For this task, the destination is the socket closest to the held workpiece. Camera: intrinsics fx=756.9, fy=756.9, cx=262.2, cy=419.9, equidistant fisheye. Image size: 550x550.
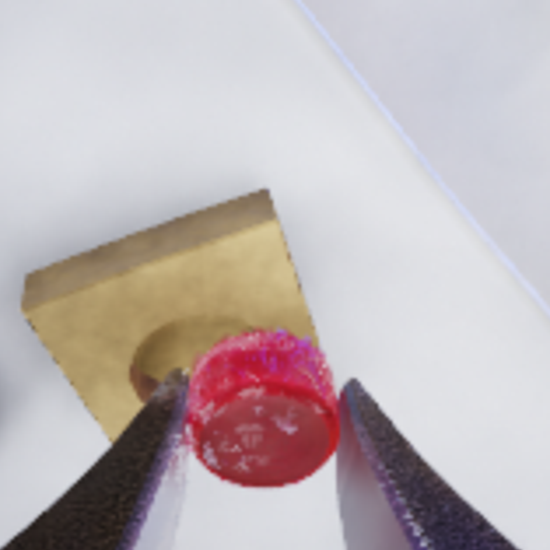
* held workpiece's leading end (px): (259,381)
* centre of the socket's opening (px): (201,370)
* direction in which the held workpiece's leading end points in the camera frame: [-0.02, -0.69, 0.72]
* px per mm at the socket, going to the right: 4.1
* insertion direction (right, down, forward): [-0.14, -0.73, 0.67]
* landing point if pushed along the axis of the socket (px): (249,330)
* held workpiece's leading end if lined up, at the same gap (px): (207,421)

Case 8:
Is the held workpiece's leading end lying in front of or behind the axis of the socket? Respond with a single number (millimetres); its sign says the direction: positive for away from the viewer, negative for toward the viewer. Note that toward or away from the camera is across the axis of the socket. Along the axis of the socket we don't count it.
-10.3

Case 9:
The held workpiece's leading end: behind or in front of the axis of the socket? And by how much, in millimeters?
10.3 mm in front

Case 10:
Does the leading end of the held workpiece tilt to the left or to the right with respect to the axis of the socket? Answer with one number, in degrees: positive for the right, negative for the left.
6

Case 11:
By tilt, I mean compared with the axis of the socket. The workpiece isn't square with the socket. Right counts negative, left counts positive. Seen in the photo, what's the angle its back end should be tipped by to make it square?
-6°

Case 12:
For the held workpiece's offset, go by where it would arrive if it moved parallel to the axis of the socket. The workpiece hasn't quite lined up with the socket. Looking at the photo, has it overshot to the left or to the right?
It has overshot to the right.

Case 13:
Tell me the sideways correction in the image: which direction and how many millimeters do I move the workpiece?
Left, 13.1 mm

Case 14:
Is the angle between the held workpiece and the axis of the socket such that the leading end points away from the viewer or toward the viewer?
away

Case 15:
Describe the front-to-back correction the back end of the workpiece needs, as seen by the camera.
Leaning away from the camera
